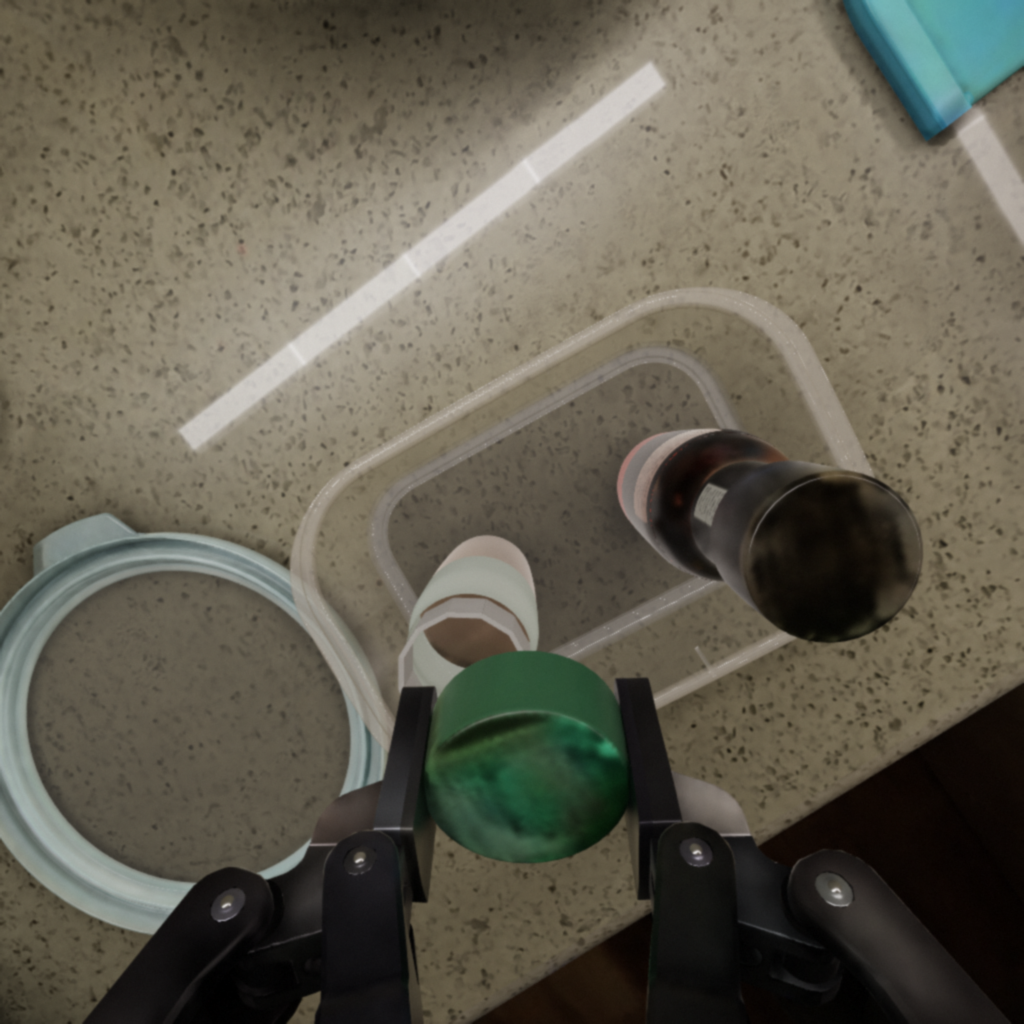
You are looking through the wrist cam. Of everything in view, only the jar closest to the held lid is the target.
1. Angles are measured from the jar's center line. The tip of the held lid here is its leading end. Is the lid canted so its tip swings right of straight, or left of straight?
Left

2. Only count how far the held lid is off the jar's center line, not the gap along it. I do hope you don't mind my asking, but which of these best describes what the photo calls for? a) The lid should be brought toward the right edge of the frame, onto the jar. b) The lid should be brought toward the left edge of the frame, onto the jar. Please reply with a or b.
b

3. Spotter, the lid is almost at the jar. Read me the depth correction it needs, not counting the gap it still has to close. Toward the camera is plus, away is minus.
-4 mm

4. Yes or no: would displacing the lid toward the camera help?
No

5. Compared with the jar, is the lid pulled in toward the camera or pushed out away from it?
Pulled in

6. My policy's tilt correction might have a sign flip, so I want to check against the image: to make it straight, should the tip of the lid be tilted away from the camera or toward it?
The tip should be tilted away from the camera.
